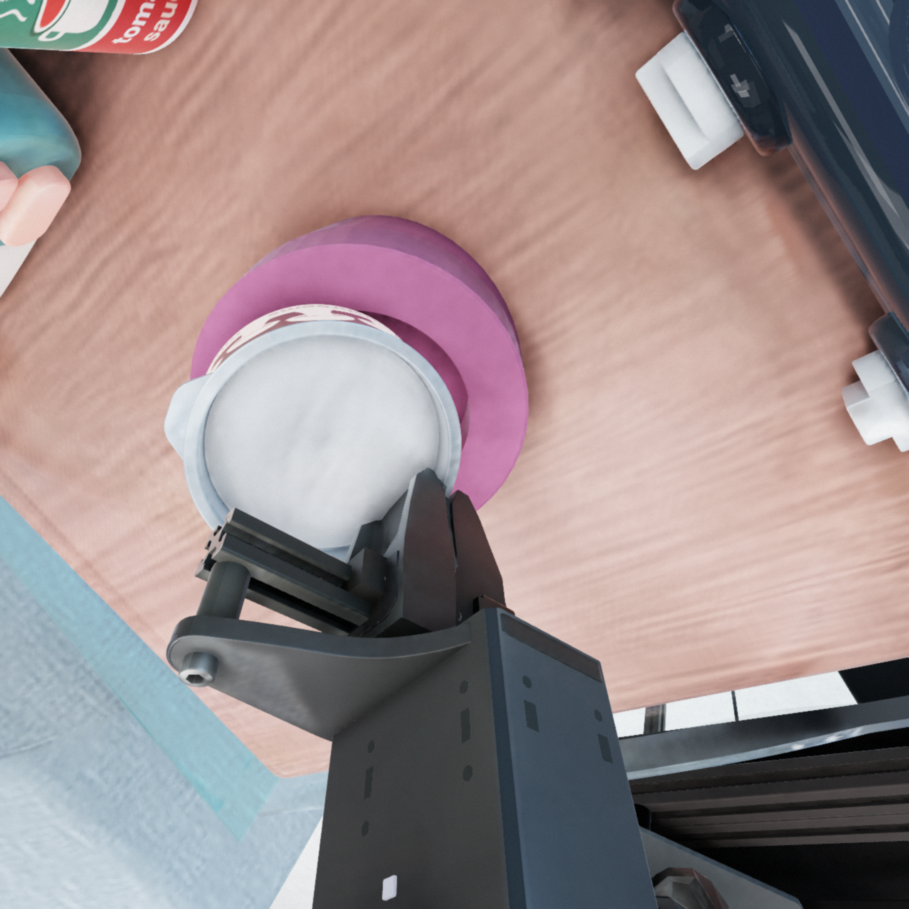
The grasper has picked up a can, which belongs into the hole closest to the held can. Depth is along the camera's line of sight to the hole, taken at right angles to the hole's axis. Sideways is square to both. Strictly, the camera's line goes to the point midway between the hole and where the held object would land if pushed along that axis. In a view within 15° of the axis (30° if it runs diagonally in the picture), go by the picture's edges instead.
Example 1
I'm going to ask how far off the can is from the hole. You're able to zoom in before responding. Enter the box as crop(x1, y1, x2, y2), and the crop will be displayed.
crop(80, 60, 620, 600)
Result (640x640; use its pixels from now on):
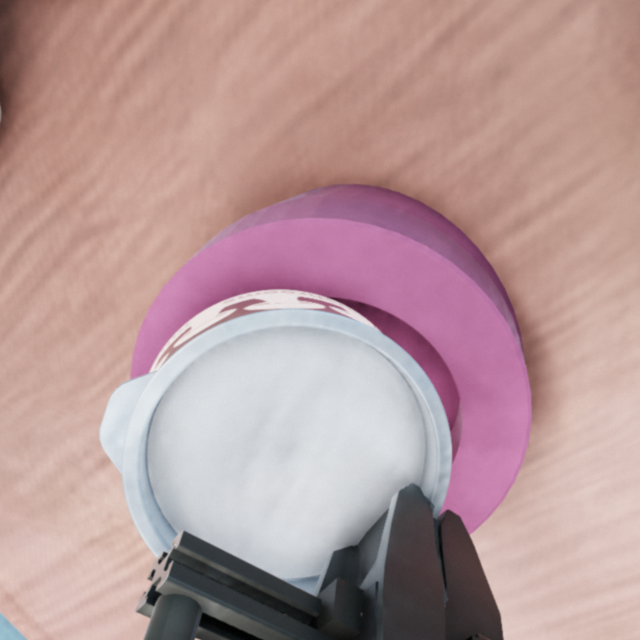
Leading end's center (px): (284, 425)
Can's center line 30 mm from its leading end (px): (294, 468)
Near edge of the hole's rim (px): (372, 305)
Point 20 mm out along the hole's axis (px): (322, 461)
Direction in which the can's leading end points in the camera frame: [-0.26, -0.35, 0.90]
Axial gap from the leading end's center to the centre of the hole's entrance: 11.9 mm
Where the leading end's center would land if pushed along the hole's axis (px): (292, 403)

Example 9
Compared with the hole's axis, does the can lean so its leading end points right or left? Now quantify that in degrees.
Left, 11°

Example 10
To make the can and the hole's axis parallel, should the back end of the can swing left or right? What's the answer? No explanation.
Left

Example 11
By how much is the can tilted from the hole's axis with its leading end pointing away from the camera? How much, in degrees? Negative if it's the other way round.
15

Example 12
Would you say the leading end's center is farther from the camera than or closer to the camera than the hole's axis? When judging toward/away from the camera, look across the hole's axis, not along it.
Closer

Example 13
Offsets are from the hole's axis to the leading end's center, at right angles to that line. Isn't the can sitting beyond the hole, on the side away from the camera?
No
